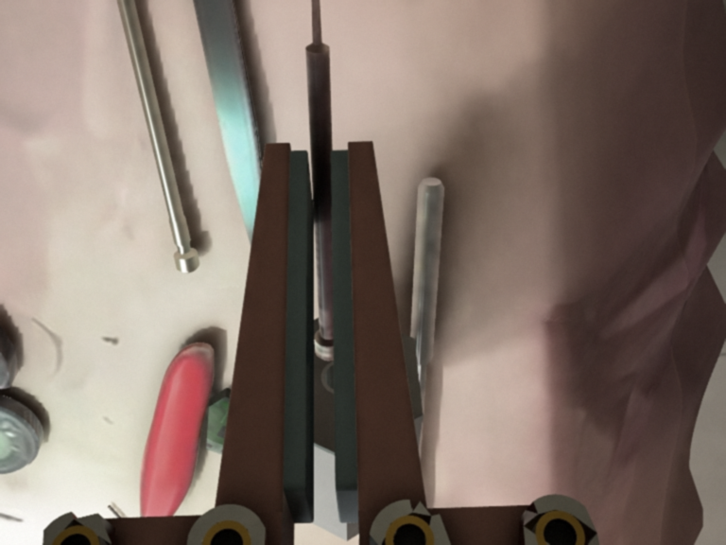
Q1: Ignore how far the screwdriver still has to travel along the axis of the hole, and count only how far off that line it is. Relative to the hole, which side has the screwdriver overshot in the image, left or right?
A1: Left
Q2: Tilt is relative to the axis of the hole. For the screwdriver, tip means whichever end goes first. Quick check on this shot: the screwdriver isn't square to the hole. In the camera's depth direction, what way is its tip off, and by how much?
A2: Toward the camera, 11°
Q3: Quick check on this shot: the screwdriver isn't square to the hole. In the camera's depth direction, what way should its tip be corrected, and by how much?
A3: Away from the camera, 11°
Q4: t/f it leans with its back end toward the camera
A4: false
